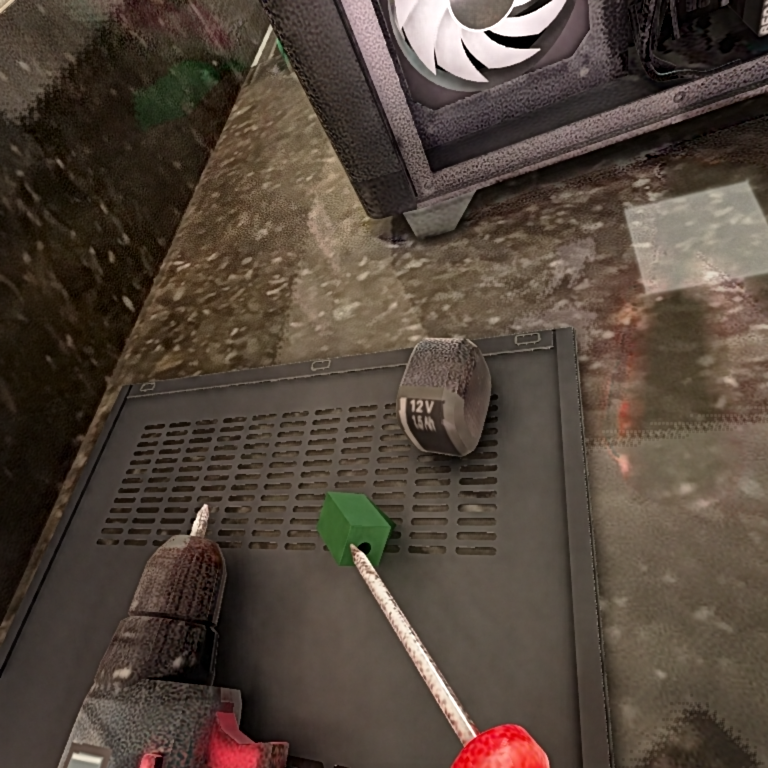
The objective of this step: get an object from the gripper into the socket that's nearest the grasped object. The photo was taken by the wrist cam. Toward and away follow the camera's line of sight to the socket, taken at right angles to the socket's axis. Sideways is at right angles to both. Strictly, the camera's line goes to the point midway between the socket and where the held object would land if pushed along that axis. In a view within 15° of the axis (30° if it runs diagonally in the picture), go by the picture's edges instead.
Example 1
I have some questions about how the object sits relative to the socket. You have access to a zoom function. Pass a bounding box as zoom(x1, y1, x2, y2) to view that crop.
zoom(300, 490, 410, 600)
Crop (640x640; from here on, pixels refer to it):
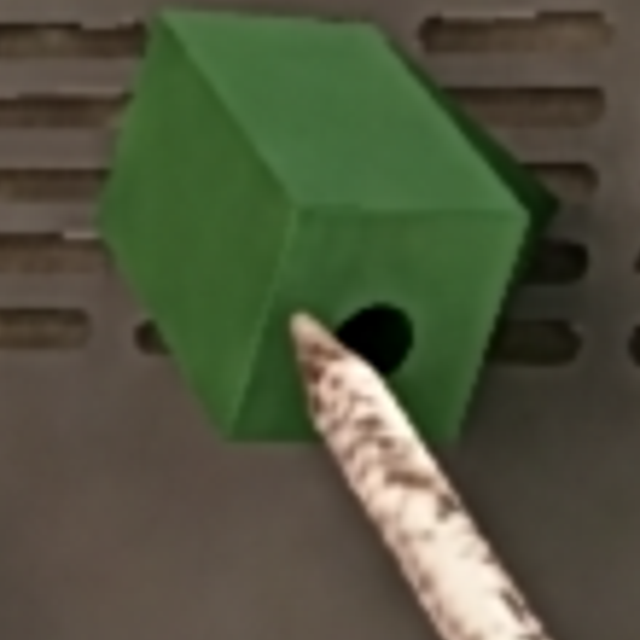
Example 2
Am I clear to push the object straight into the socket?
Not yet. Swing the object's tail end 3° farther from the camera, pivoting on its leading end. Shift the object 0.30 cm right and 0.93 cm farther from the camera. Then slide it straight in.
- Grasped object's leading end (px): (299, 322)
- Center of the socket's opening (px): (370, 345)
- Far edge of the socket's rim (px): (390, 375)
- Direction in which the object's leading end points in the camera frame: [-0.39, -0.27, 0.88]
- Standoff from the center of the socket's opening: 0.42 cm
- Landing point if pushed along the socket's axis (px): (275, 287)
